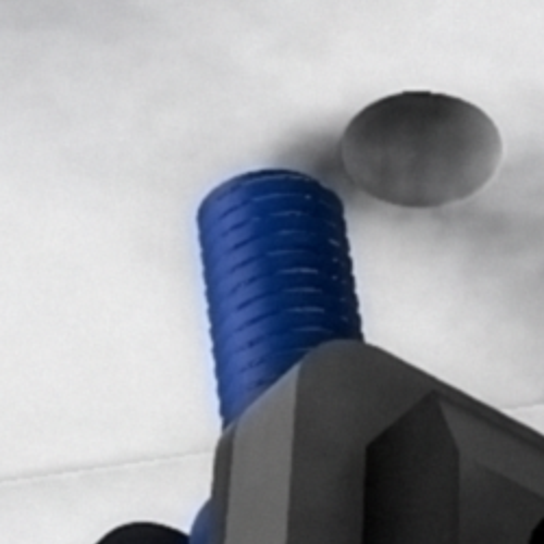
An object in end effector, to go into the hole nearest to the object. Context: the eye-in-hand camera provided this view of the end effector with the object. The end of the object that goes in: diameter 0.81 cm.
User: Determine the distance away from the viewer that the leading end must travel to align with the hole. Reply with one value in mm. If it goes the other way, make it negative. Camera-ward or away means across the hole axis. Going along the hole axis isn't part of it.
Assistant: -0.3
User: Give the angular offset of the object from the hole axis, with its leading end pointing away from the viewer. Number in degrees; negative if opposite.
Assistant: -7
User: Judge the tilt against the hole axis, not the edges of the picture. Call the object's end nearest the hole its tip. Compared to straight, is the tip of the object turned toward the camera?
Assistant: Yes
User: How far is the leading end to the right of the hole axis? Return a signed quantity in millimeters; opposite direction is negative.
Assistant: -8.4
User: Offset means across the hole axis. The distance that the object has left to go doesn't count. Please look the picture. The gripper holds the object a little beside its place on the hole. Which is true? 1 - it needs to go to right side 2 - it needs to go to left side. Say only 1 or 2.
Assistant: 1
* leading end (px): [269, 211]
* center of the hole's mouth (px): [421, 151]
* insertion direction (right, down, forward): [0.01, -0.73, 0.68]
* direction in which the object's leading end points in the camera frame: [-0.13, -0.80, 0.59]
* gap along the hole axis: 4.7 mm
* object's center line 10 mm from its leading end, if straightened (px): [262, 346]
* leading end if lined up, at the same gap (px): [421, 211]
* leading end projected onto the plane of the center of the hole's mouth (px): [272, 152]
